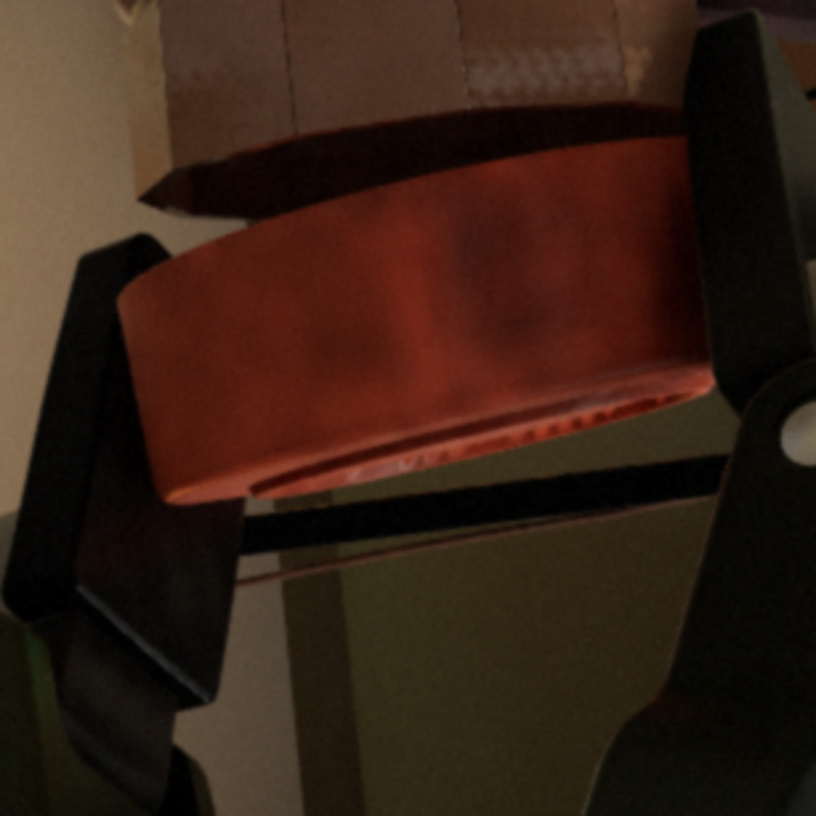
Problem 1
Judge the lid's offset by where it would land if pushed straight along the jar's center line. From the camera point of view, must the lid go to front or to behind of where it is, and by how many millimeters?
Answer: To front, 3.8 mm
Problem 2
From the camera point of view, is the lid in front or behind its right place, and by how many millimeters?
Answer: Behind, 3.8 mm
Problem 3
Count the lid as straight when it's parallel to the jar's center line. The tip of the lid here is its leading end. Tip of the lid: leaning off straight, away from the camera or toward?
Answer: Away
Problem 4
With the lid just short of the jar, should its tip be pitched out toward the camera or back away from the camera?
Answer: Out toward the camera
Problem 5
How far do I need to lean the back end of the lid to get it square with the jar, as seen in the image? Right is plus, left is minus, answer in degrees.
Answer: -6°
